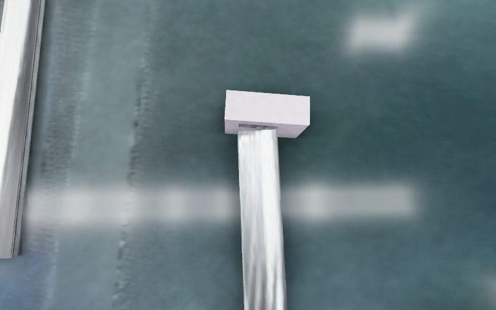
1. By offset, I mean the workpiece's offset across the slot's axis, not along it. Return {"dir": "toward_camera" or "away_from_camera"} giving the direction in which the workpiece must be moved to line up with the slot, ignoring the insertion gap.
{"dir": "away_from_camera"}

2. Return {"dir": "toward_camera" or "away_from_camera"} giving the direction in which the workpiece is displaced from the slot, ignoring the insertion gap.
{"dir": "toward_camera"}

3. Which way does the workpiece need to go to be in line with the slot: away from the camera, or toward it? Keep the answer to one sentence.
It needs to go away from the camera.

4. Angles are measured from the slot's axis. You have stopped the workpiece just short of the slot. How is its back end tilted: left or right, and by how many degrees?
Right, 5°

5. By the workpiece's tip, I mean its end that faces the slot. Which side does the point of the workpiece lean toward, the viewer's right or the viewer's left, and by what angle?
The viewer's left, 5°

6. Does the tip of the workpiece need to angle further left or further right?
Further right

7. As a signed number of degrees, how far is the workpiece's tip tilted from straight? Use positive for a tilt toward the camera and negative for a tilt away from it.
+4°

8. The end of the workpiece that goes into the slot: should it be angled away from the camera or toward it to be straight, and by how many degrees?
Away from the camera, 4°

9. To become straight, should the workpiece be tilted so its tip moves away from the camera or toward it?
It should be tilted so its tip moves away from the camera.
